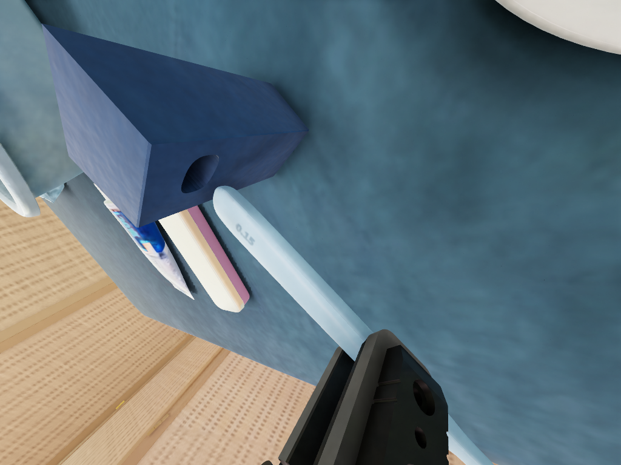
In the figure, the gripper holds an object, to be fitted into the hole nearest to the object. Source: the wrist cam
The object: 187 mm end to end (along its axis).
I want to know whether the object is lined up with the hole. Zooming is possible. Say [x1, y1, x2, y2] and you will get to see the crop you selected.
[150, 140, 300, 290]
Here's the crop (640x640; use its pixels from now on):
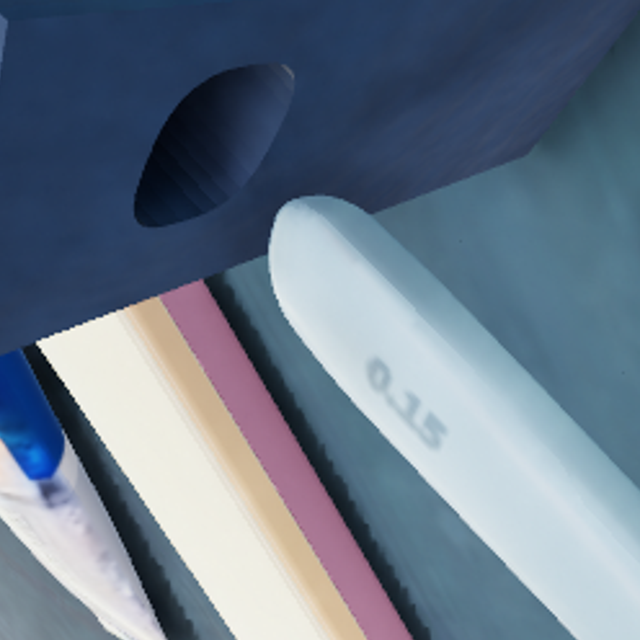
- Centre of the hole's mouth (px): (214, 149)
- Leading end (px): (282, 217)
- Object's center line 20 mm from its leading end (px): (418, 365)
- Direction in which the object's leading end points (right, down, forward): [-0.69, -0.71, 0.14]
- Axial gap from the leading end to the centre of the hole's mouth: 4.3 mm
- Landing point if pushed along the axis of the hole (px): (251, 182)
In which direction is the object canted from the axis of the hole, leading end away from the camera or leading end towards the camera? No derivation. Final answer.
Away
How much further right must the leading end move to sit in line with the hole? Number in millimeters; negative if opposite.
-0.5
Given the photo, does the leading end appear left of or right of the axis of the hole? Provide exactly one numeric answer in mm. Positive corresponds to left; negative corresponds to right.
-0.5
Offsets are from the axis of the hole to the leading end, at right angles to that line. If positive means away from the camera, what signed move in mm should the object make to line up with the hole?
-9.0 mm
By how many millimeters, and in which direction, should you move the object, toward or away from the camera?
9.0 mm toward the camera
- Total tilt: 13°
